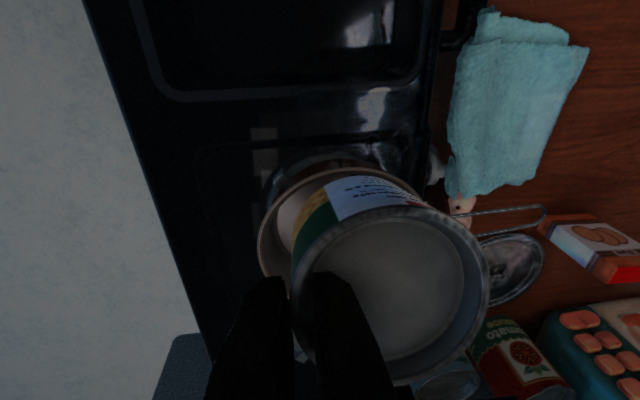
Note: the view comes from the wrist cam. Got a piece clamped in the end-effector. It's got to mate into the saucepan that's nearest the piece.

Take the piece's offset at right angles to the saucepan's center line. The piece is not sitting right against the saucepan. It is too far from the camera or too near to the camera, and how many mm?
Too near to the camera, by 12 mm.
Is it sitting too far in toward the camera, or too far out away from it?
Too far in toward the camera
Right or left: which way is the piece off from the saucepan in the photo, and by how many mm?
Right, 8 mm
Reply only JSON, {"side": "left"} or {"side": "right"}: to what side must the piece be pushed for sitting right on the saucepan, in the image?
{"side": "left"}
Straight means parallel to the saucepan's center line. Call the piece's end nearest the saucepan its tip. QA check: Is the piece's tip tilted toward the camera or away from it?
The tip is tilted 14.0° away from the camera.
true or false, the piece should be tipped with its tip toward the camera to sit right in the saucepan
true
